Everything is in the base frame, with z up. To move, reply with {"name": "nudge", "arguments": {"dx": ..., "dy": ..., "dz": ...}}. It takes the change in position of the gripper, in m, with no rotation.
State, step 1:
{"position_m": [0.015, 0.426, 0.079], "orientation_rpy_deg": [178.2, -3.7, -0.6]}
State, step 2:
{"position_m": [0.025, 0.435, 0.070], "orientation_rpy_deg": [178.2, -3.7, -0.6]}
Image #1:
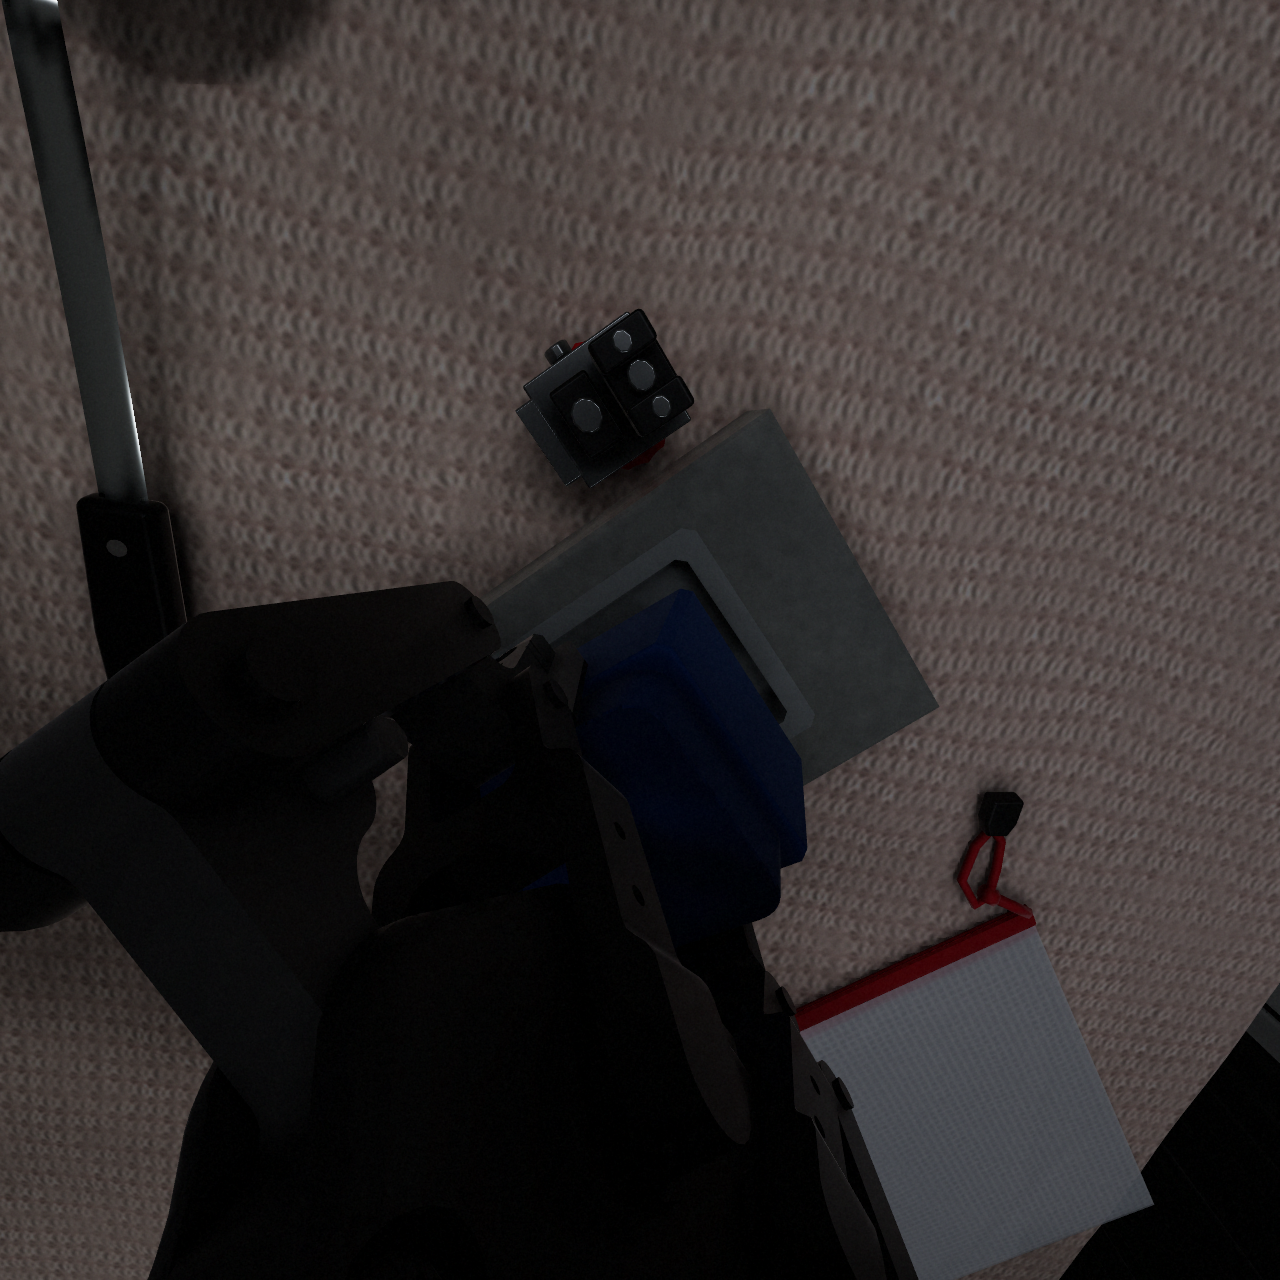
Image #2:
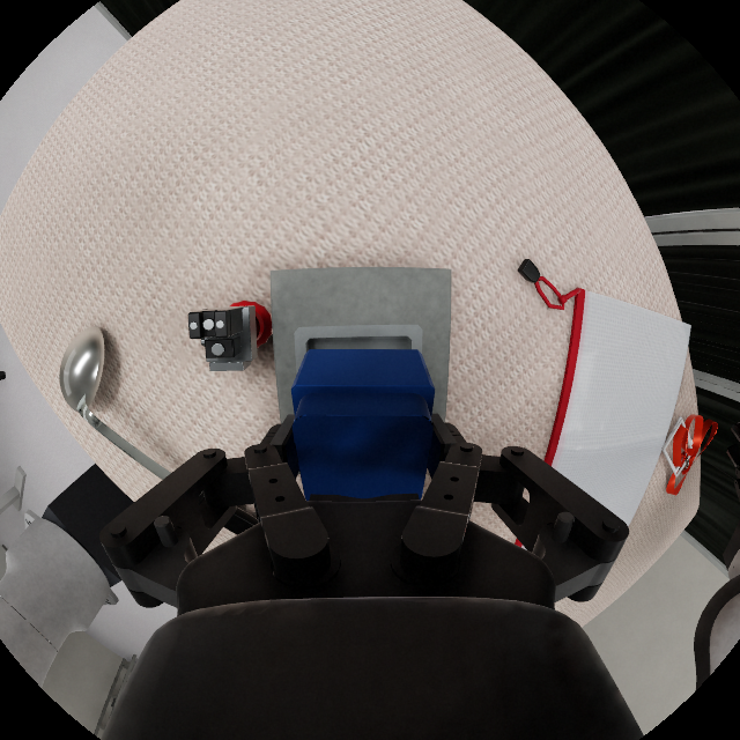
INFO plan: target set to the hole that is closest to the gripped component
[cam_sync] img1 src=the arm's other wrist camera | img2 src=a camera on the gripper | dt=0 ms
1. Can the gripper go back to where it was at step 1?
{"name": "nudge", "arguments": {"dx": -0.010, "dy": -0.009, "dz": 0.009}}
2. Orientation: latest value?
[178.2, -3.7, -0.6]
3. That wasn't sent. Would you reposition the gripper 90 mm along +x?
{"name": "nudge", "arguments": {"dx": 0.090, "dy": 0.000, "dz": 0.000}}
